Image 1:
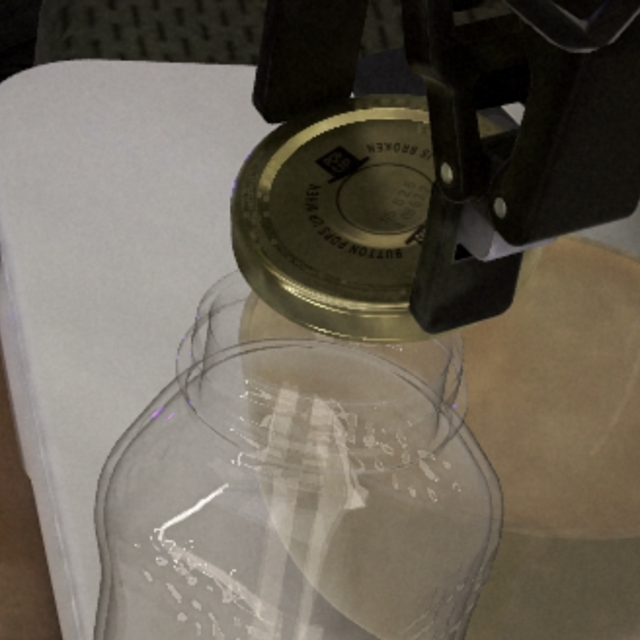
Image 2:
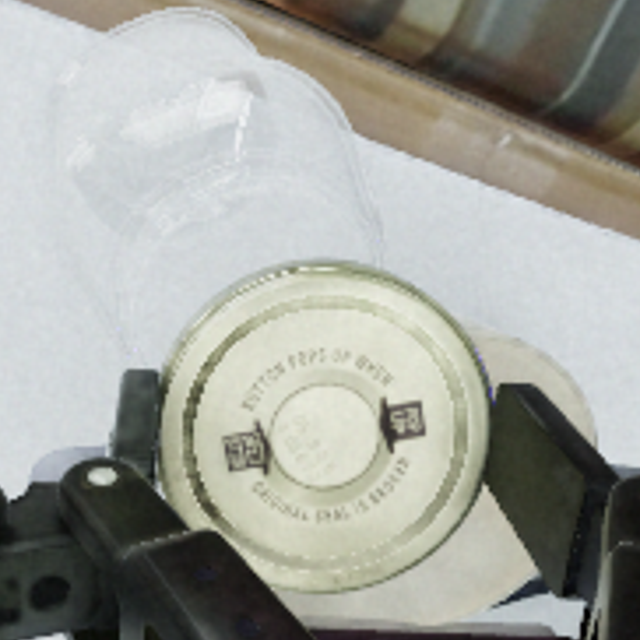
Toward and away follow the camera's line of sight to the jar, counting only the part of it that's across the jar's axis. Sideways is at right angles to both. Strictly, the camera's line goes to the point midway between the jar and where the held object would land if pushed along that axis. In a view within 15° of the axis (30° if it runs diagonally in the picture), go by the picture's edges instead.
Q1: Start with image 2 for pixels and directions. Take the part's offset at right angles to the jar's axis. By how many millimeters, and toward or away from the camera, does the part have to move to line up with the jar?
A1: 19.3 mm toward the camera.

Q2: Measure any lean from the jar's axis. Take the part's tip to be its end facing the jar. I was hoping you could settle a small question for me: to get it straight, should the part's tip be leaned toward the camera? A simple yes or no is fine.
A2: Yes

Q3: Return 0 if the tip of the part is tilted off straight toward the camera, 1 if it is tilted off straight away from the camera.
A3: 1
